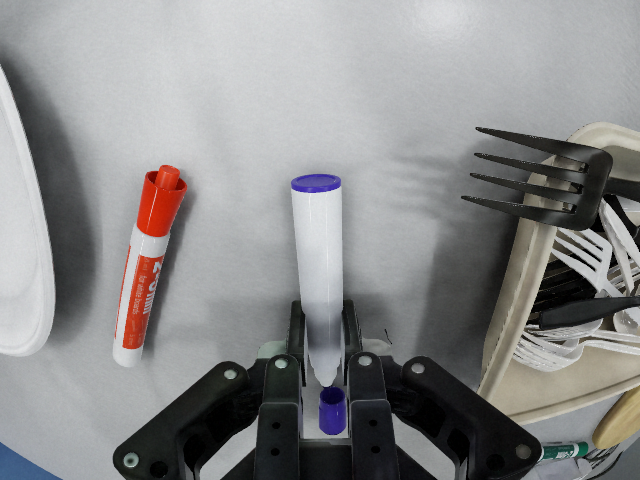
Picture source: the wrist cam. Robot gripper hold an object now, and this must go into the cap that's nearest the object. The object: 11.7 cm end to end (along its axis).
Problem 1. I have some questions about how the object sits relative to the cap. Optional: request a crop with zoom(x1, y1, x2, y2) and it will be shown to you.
zoom(270, 330, 370, 430)
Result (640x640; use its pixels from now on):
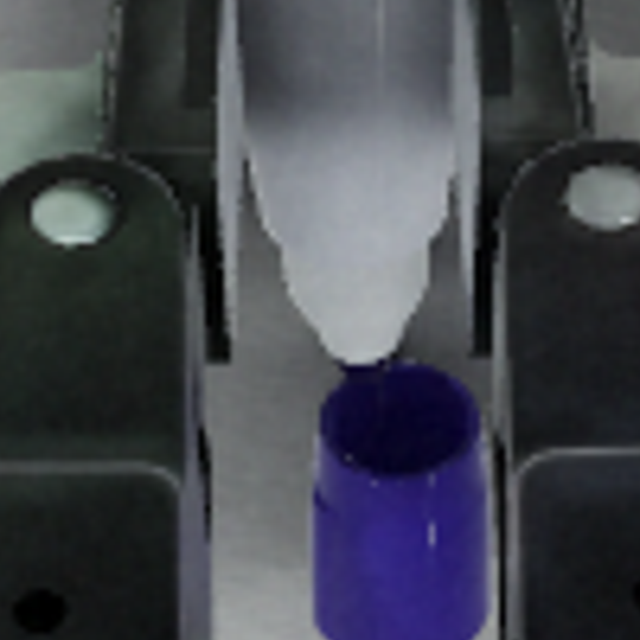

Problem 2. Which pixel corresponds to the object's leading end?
(367, 375)

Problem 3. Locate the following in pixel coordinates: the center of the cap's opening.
(399, 420)

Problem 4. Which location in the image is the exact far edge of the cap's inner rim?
(398, 368)

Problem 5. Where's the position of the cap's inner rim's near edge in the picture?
(401, 473)

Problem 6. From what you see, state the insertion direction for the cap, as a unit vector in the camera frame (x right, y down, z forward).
[0.03, 0.91, 0.42]

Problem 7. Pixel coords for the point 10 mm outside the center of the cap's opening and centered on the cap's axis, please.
(399, 350)

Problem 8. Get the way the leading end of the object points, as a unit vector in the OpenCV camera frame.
[0.05, 0.90, 0.44]

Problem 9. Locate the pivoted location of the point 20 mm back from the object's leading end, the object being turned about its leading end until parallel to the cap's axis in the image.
(363, 221)

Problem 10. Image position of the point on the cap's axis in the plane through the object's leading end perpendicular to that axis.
(399, 372)

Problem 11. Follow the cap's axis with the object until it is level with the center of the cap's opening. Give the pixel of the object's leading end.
(368, 422)

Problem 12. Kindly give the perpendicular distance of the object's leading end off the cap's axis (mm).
2.8
